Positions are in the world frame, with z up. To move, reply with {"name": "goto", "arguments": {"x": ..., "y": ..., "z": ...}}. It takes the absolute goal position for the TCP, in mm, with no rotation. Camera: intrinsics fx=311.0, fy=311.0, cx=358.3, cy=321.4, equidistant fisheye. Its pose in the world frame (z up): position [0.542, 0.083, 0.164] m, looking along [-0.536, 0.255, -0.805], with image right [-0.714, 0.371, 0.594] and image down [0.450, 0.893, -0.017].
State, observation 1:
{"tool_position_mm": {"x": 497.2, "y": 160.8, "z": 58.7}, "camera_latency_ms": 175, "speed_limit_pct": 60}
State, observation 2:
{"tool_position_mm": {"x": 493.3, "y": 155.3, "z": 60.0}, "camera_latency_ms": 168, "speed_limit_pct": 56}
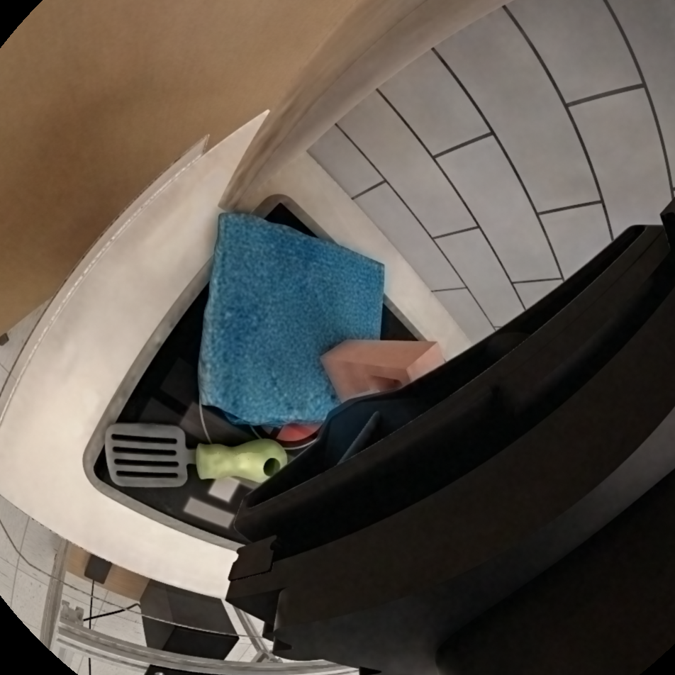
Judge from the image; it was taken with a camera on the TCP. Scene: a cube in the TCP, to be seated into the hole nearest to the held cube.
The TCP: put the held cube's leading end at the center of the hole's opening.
{"name": "goto", "arguments": {"x": 486.5, "y": 155.2, "z": 59.3}}

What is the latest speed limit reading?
56%

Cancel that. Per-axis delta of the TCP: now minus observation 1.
{"x": -3.9, "y": -5.5, "z": 1.3}

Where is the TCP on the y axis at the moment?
155.3 mm
